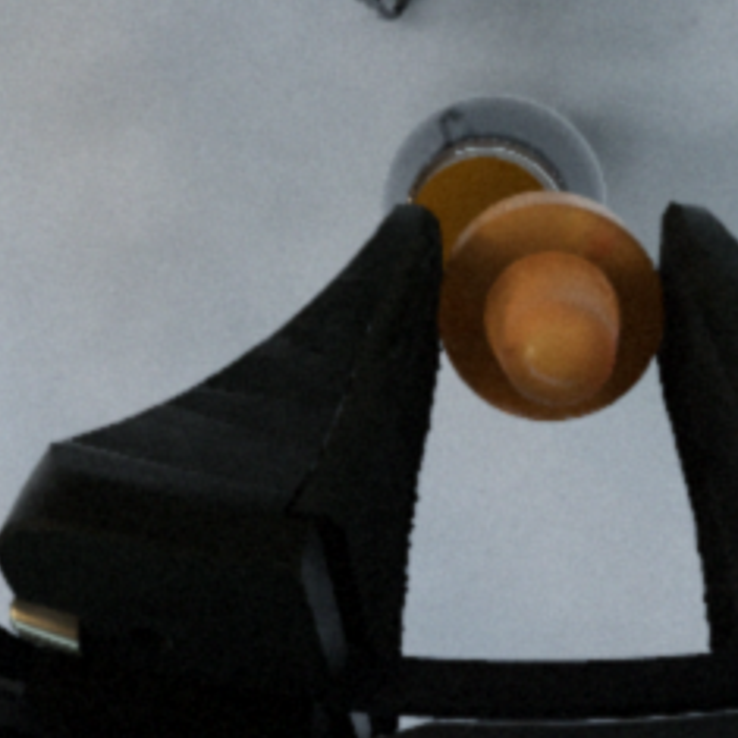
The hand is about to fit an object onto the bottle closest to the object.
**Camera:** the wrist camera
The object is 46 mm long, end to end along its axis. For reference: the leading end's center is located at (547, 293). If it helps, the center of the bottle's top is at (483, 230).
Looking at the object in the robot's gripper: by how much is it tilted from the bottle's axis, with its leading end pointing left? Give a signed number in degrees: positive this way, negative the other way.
-1
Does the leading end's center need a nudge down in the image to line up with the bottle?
no
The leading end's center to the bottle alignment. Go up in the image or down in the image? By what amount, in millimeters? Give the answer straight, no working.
8.1 mm up
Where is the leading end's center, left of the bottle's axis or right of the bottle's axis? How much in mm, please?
10.0 mm right
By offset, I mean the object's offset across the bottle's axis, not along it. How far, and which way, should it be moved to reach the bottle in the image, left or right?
10.0 mm left
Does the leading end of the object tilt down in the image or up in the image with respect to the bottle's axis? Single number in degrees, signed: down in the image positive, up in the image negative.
1
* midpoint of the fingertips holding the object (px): (550, 261)
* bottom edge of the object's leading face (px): (547, 392)
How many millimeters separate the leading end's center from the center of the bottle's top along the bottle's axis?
Can't tell exactly from nearly end-on: probably 5 to 21 mm. A look from the side would help.
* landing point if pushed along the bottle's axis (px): (543, 278)
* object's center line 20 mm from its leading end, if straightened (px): (553, 318)
